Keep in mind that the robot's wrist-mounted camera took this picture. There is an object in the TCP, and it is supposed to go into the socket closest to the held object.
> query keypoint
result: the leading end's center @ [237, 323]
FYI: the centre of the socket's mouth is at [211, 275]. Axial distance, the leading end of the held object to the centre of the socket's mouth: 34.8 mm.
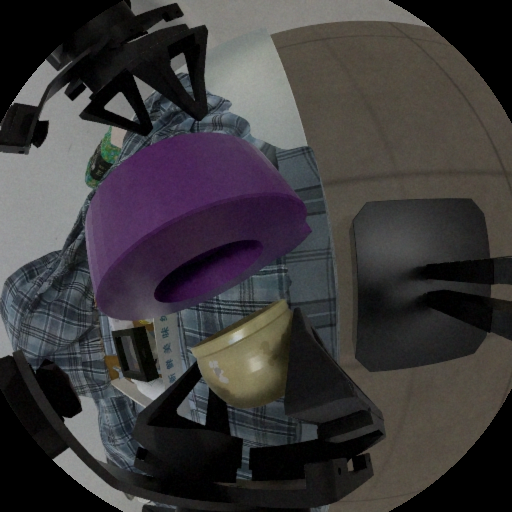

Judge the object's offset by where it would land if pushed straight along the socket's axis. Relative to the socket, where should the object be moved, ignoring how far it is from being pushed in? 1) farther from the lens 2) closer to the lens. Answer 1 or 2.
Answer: 2

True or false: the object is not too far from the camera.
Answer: False

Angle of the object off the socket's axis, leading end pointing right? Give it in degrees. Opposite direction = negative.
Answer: -1

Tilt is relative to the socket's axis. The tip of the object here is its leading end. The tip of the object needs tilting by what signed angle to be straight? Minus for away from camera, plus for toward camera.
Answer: -4°
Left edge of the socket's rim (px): [159, 301]
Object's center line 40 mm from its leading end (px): [266, 372]
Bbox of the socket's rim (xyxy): [153, 239, 263, 302]
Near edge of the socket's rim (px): [200, 254]
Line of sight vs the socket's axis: 73°
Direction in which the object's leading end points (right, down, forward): [-0.49, -0.85, 0.20]
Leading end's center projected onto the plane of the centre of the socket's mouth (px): [213, 279]
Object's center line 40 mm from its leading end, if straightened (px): [266, 374]
